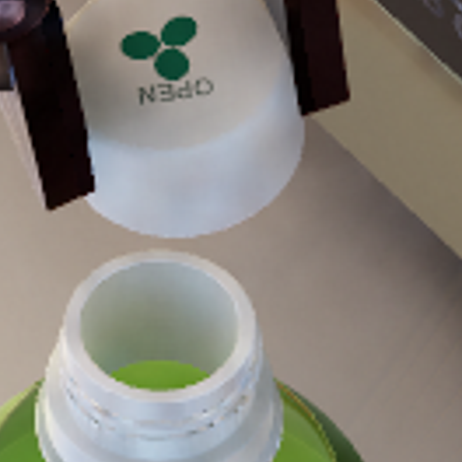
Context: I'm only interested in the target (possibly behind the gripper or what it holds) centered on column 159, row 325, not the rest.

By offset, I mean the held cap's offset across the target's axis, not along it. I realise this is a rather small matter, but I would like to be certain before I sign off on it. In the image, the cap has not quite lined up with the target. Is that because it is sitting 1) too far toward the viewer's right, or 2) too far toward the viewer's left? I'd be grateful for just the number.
1
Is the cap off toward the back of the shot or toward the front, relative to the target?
Toward the back
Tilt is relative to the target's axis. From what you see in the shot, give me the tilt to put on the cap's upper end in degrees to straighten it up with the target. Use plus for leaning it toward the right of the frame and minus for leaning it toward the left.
7°
